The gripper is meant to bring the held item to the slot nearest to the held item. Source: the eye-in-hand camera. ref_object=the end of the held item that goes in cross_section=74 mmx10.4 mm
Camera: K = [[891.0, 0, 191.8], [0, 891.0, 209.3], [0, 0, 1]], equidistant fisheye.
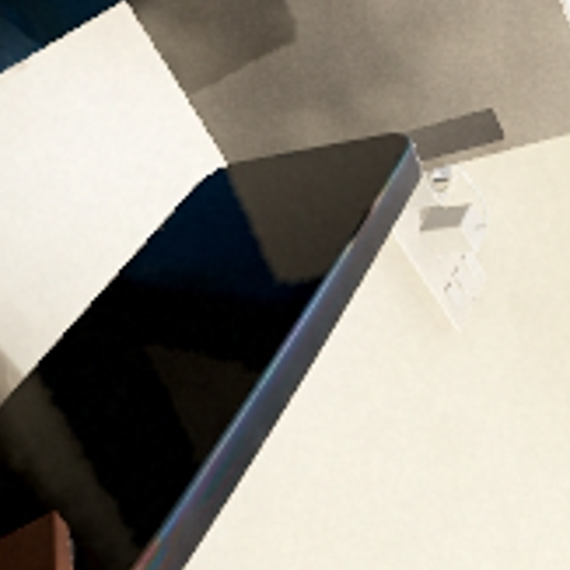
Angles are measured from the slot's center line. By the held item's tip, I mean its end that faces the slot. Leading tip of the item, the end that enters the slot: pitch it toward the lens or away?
Away
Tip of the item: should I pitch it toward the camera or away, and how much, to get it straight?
Away, 3°
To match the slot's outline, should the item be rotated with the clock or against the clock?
against
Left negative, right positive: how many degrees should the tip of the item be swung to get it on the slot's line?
-5°
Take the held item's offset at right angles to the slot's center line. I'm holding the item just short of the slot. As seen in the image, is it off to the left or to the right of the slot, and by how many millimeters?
To the left, 17.9 mm
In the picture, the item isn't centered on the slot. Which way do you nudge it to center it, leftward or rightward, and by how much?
Rightward, 17.9 mm
